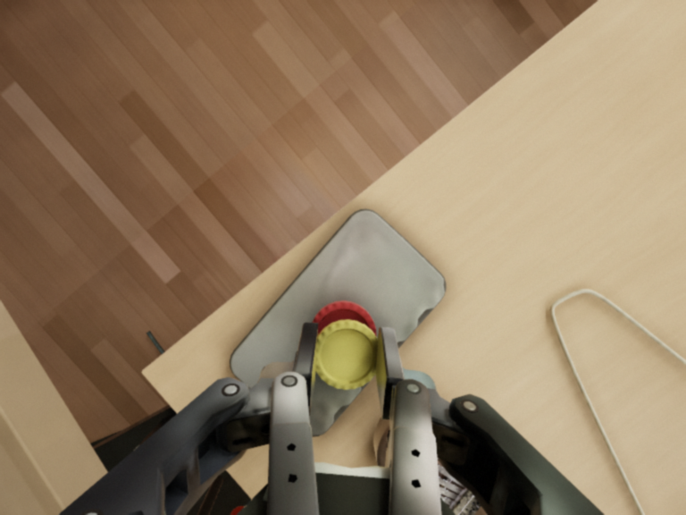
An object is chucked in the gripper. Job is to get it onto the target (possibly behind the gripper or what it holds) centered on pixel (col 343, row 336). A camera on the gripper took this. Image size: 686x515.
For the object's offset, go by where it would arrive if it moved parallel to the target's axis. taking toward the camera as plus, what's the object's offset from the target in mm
-8 mm
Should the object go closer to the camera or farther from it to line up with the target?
Closer
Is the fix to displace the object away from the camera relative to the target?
No
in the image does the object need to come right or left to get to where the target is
left
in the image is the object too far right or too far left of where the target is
too far right
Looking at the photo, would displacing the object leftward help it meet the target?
Yes
